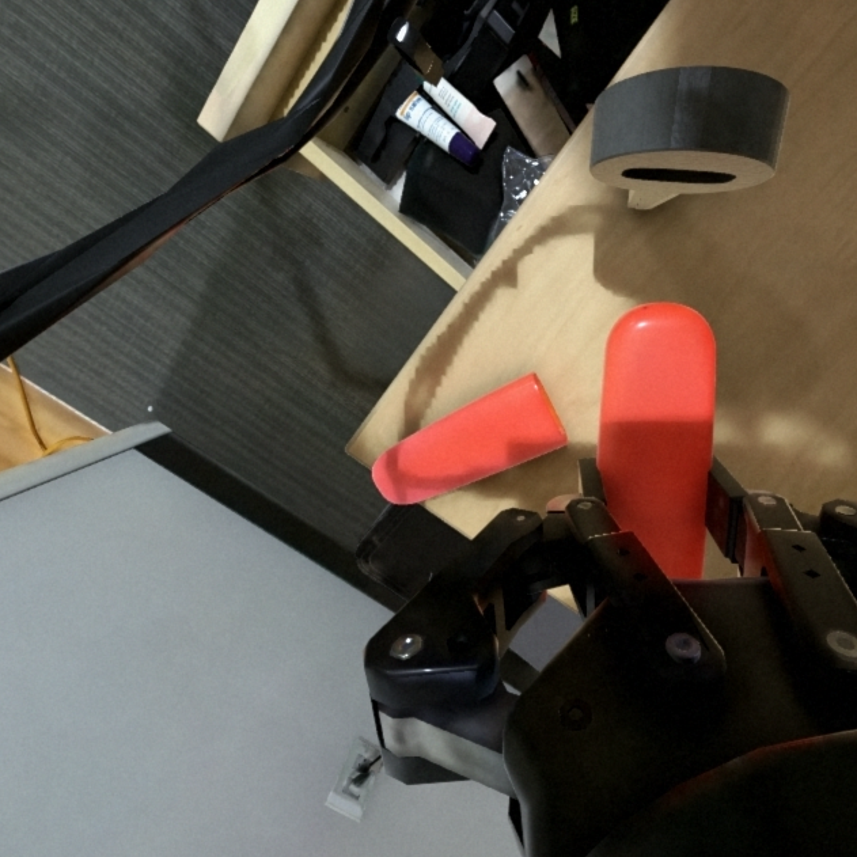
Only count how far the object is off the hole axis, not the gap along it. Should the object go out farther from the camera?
Yes
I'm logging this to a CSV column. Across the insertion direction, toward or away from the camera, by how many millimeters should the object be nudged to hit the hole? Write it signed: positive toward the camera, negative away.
-12
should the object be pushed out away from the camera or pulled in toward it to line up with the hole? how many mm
pushed out away from the camera, 12 mm
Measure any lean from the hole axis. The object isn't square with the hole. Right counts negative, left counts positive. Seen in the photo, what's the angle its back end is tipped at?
-4.7°
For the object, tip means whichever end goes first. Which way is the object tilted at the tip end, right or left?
Left
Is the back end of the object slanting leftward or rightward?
It slants rightward.
